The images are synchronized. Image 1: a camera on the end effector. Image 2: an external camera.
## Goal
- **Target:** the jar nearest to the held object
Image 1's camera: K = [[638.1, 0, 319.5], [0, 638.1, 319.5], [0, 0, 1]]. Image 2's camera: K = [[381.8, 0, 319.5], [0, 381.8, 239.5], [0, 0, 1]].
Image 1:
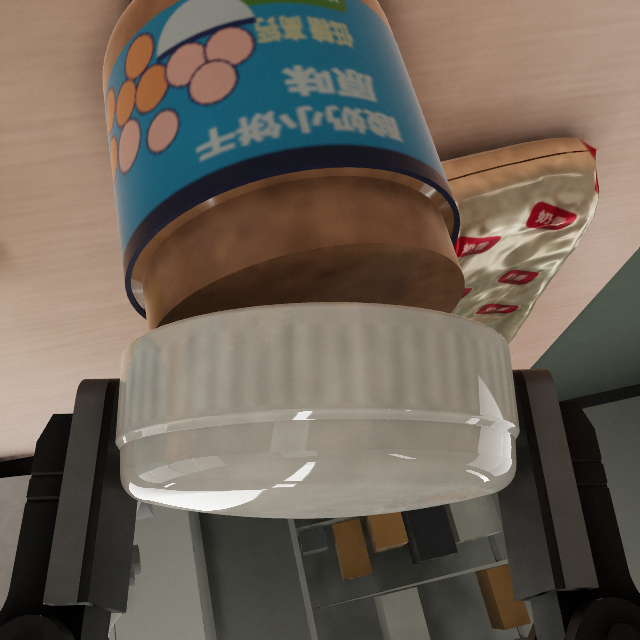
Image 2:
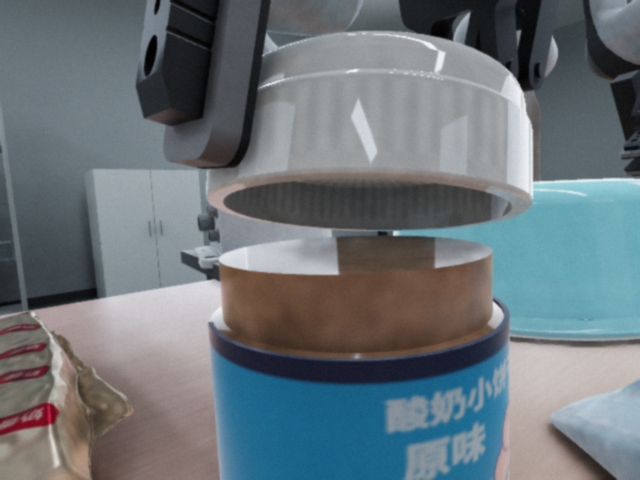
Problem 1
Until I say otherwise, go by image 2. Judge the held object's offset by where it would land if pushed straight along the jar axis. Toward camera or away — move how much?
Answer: 1 mm away from the camera.

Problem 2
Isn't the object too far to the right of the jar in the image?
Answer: Yes

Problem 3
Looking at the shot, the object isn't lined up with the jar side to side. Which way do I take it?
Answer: Left

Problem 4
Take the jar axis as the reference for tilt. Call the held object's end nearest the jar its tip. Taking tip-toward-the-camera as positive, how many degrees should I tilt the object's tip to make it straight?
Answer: -12 degrees

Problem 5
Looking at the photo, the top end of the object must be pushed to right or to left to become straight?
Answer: left

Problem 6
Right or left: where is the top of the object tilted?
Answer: right

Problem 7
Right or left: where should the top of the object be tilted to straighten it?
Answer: left
